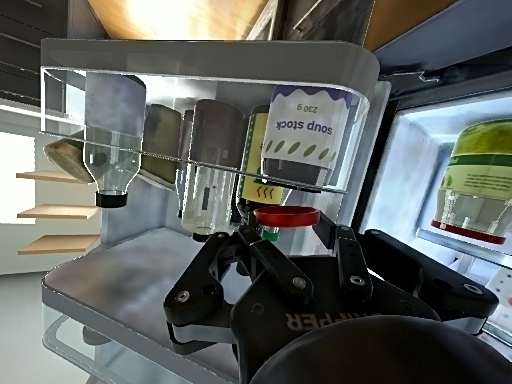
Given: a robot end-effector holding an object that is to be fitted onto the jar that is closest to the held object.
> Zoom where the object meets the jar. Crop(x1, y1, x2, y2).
crop(230, 140, 360, 270)
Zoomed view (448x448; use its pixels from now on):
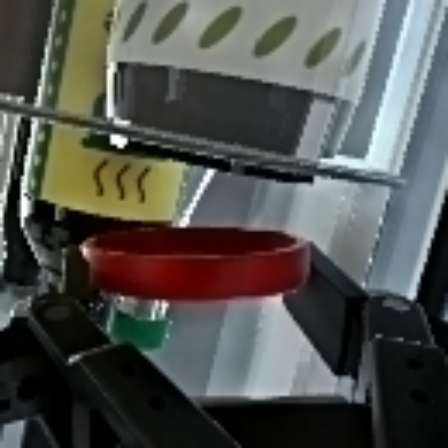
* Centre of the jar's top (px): (209, 161)
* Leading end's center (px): (190, 239)
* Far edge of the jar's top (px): (210, 155)
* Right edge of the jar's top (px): (313, 184)
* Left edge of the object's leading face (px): (84, 239)
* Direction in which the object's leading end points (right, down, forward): [-0.03, -1.00, -0.02]
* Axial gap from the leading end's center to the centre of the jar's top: 23.5 mm
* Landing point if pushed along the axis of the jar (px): (209, 161)
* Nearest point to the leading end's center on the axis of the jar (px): (190, 239)
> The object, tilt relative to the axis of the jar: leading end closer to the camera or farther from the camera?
Farther
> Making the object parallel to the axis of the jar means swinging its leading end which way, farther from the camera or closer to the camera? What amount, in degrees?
Closer, 4°
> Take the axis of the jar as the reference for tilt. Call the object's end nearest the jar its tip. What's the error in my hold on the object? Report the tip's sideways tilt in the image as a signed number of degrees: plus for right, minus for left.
-15°
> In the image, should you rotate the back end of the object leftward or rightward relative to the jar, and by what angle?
Leftward, 15°
